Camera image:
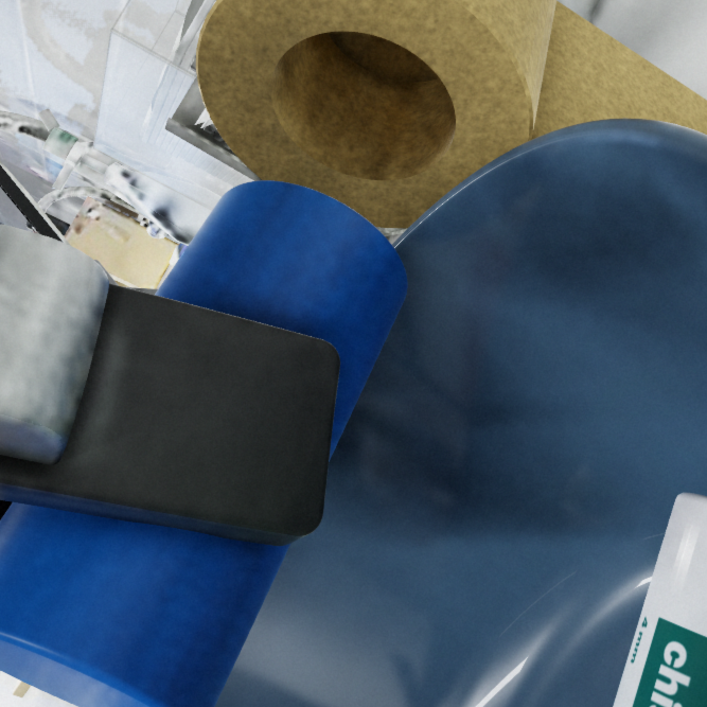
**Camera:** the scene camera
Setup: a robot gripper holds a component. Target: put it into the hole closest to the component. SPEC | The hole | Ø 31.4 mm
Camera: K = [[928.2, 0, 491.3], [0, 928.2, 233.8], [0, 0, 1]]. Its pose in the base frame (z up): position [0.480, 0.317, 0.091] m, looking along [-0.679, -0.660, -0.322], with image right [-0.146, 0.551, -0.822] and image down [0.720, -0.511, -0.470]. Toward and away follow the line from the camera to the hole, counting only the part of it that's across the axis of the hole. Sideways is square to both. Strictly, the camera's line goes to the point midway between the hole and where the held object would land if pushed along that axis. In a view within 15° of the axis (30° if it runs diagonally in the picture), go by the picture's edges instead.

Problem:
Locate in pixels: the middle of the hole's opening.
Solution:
(362,111)

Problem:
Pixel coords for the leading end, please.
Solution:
(312,252)

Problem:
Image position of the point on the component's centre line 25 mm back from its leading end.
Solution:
(229,398)

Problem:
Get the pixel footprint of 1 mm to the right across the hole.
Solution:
6.1

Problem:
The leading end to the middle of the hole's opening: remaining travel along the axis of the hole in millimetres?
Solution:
31.9 mm

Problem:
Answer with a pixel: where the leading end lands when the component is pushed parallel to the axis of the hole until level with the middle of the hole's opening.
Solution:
(365,112)

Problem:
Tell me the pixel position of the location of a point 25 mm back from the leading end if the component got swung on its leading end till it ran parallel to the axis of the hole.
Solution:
(257,398)

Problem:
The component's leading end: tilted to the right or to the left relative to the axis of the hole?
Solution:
Right

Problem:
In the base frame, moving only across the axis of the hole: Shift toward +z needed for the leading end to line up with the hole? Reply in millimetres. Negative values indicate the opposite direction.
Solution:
0.4

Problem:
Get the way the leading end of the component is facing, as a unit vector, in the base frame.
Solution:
[-0.99, 0.13, -0.10]

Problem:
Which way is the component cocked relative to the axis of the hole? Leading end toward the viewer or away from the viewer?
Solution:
Toward

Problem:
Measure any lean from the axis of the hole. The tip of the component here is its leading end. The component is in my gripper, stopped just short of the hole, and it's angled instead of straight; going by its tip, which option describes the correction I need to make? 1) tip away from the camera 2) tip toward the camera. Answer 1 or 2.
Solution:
1

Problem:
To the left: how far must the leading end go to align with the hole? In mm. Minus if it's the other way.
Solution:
0.5

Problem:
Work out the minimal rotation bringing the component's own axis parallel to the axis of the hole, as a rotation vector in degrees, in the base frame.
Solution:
[0, 6, 8]

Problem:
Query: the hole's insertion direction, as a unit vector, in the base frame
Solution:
[-1.00, 0.00, 0.00]
